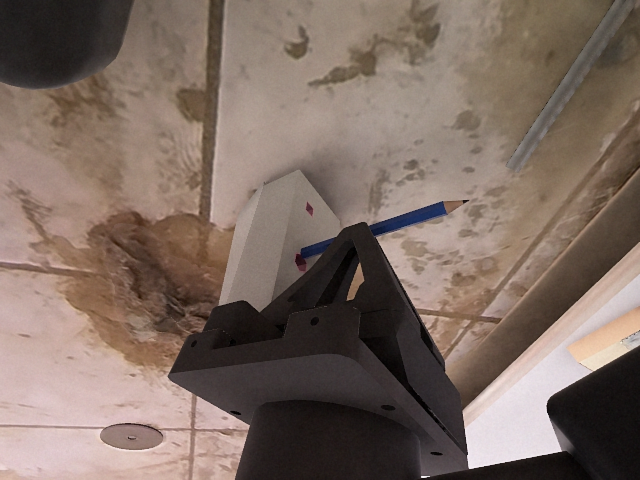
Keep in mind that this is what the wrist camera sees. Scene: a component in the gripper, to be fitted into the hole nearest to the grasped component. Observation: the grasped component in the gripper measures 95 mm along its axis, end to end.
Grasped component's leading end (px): (303, 253)
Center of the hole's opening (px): (300, 262)
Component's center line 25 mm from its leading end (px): (339, 242)
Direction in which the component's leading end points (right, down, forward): [-0.84, 0.28, 0.46]
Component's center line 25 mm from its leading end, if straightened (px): (339, 242)
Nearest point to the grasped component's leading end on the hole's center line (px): (303, 261)
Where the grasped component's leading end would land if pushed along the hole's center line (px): (301, 254)

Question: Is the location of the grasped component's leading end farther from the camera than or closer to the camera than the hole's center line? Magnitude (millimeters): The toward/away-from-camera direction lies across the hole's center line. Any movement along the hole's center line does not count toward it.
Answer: 3.0 mm farther

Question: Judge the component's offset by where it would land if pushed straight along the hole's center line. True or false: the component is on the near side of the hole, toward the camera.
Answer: False

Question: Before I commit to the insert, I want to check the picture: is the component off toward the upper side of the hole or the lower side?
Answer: It's off toward the upper side in the picture.

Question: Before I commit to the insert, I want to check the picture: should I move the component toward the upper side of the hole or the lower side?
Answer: Move it toward the lower side in the picture.

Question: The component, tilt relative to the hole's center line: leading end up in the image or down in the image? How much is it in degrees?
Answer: 0°

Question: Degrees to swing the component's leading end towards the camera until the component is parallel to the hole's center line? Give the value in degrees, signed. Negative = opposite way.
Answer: 1
